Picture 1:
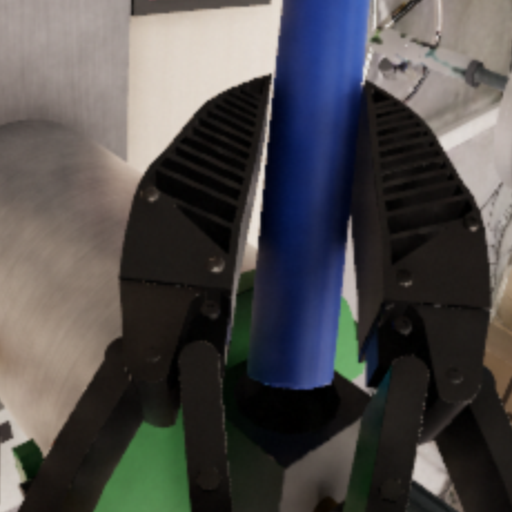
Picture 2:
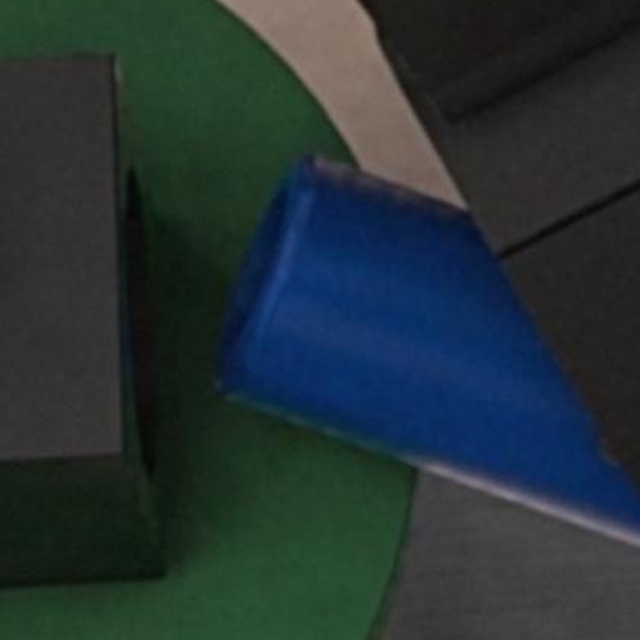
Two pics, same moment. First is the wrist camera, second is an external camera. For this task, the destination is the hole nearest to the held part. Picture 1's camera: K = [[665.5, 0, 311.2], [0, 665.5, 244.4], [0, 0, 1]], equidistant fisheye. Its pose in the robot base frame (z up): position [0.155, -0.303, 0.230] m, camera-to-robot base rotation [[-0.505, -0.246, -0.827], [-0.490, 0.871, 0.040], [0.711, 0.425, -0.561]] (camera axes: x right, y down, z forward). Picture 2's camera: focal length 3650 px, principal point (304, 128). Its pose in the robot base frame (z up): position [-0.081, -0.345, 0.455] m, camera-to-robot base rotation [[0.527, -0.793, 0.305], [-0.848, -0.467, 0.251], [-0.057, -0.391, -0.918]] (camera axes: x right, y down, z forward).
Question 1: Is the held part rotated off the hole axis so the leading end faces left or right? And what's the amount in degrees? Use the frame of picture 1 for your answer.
Right, 3°

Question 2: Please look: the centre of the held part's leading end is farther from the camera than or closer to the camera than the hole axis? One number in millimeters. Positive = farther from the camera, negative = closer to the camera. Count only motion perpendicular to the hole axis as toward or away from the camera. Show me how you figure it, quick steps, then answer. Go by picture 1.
Picture 1: leading end at (288, 377), hole at (287, 395)
Picture 2: leading end at (256, 269), hole at (140, 323)
Let g be the gap along the axis, d the offset away from picture 1's camera, and s the offset to the right in picture 1
s ≈ -0.2 mm
In picture 1 it looks 4.9 mm out along the axis: 0.72 g + 0.69 d = 4.9
In picture 2 it looks -4.3 mm across the axis (down is positive): 0.94 d + 0.35 s = -4.3
Solving: g = 11.1 mm, d = -4.5 mm
Final answer: -4.5

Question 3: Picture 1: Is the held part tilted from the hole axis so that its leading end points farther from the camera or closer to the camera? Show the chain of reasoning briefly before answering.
If it were straight, the held part would be seen about 48° from end-on
It's seen about 74° from end-on
Its tail end leans 74 - 48 = 26° farther from the camera, so its leading end points closer to the camera
Final answer: Closer
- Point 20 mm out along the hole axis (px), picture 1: (294, 340)
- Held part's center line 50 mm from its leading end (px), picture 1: (307, 185)
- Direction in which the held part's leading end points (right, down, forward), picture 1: [-0.10, 0.99, 0.07]
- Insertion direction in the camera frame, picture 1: [-0.12, 0.85, 0.51]
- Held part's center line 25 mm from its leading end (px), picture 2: (508, 361)
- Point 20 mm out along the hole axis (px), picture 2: (357, 309)
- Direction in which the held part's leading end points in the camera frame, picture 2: [-0.93, -0.35, -0.13]
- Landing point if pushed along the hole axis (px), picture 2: (135, 277)
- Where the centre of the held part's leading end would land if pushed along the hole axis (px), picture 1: (284, 406)
